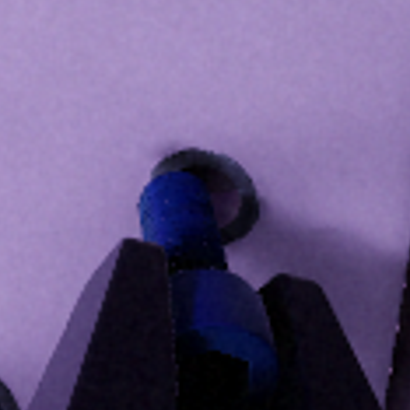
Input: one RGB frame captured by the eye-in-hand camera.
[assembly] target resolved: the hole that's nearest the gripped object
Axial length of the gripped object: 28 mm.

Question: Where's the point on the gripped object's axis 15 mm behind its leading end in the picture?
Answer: (190, 284)

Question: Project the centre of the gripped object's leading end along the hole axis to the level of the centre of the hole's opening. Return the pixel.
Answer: (179, 185)

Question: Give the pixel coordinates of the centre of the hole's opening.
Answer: (201, 200)

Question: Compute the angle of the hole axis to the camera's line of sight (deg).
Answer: 29

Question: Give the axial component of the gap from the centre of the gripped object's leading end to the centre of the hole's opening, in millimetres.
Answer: 3

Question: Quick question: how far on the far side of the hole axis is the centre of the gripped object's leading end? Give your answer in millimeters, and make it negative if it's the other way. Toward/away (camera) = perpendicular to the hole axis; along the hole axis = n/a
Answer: -1

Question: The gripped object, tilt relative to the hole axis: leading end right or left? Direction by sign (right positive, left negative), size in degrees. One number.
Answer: -18

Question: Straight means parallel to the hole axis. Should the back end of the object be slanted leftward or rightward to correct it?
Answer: It should be slanted leftward.

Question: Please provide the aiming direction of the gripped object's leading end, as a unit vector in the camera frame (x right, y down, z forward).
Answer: [-0.15, -0.46, 0.88]

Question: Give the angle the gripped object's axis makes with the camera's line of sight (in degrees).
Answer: 35

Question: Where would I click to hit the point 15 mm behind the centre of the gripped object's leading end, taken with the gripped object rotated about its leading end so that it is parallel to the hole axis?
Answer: (145, 270)

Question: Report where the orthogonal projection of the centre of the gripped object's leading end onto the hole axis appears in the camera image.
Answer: (197, 213)
